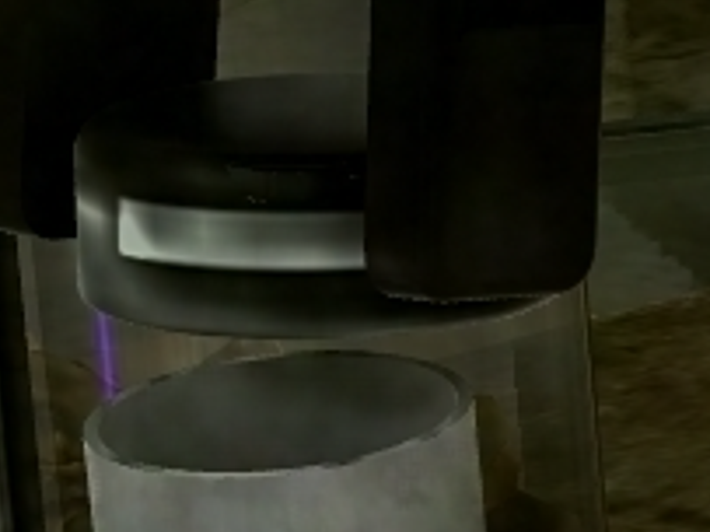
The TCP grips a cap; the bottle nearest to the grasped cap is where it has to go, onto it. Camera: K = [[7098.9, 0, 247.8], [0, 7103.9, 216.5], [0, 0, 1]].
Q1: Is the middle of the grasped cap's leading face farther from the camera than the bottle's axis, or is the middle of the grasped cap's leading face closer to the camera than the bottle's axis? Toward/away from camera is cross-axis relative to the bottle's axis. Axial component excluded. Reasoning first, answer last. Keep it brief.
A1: Bottom at (324, 288), bottle at (278, 412)
Gap along the axis ≈ 6.9 mm
Pushed straight on, it lands at (331, 367)
Its miss has a component of 39.2 px farther from the camera
Scale that way ≈ 3.79 px/mm
Offset = 39.2 / 3.79 = 10.3 mm
=> Farther
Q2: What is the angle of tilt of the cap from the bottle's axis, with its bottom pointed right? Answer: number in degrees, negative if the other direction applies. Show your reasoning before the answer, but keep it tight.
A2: Bottom at (324, 288)
10 mm back along its center line: (320, 168)
If it were straight, that would be at (312, 171)
The difference has a component of 8.7 px right
At about 12.29 px/mm, that's 8.7 / 12.29 = 0.7 mm
Its upper end leans asin(0.7 / 10) = 4° that way, so its bottom points left
=> -4
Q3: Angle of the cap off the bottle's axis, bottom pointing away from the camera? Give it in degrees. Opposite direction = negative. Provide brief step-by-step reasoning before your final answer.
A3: Bottom at (324, 288)
10 mm back along its center line: (320, 168)
If it were straight, that would be at (312, 171)
The difference has a component of 2.9 px farther from the camera
At about 3.42 px/mm, that's 2.9 / 3.42 = 0.8 mm
Its upper end leans asin(0.8 / 10) = 5° that way, so its bottom points closer to the camera
=> -5
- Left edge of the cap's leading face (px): (78, 295)
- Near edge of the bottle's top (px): (283, 475)
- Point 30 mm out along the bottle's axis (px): (242, 54)
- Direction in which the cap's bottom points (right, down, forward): [0.03, 0.98, 0.20]
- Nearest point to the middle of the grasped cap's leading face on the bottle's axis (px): (270, 331)
